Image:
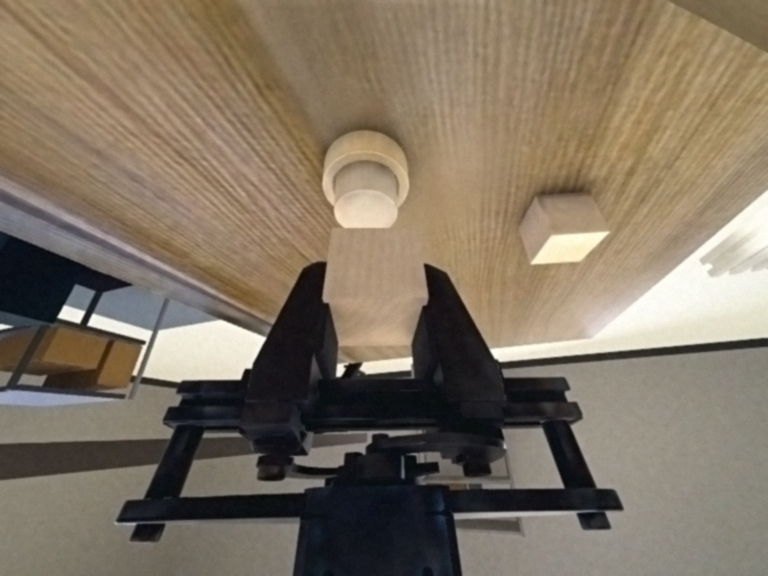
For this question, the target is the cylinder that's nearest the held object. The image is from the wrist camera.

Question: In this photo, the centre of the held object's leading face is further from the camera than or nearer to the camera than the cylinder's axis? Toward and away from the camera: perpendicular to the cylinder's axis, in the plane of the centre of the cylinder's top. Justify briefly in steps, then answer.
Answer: Leading end at (375, 257), cylinder at (366, 214)
Gap along the axis ≈ 30.3 mm
Pushed straight on, it lands at (374, 199)
Its miss has a component of 15.9 px nearer to the camera
Scale that way ≈ 1.62 px/mm
Offset = 15.9 / 1.62 = 9.8 mm
Answer: nearer
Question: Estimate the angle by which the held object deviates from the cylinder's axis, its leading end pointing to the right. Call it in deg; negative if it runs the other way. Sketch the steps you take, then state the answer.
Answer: Leading end at (375, 257)
20 mm back along its center line: (375, 300)
If it were straight, that would be at (376, 306)
The difference has a component of 0.7 px to the left
At about 2.93 px/mm, that's 0.7 / 2.93 = 0.2 mm
Its tail end leans asin(0.2 / 20) = 1° that way, so its leading end points to the right
Answer: 1
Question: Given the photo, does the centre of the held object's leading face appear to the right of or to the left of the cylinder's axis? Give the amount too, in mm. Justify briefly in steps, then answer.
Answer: Leading end at (375, 257), cylinder at (366, 214)
Gap along the axis ≈ 30.3 mm
Pushed straight on, it lands at (374, 199)
Its miss has a component of 8.5 px to the right
Scale that way ≈ 2.24 px/mm
Offset = 8.5 / 2.24 = 3.8 mm
Answer: 3.8 mm right
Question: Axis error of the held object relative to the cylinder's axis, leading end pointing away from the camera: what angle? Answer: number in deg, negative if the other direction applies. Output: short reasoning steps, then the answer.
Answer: Leading end at (375, 257)
20 mm back along its center line: (375, 300)
If it were straight, that would be at (376, 306)
The difference has a component of 4.4 px nearer to the camera
At about 1.21 px/mm, that's 4.4 / 1.21 = 3.6 mm
Its tail end leans asin(3.6 / 20) = 10° that way, so its leading end points further from the camera
Answer: 10
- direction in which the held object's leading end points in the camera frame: [-0.02, -0.79, 0.61]
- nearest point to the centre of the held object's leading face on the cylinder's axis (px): (365, 271)
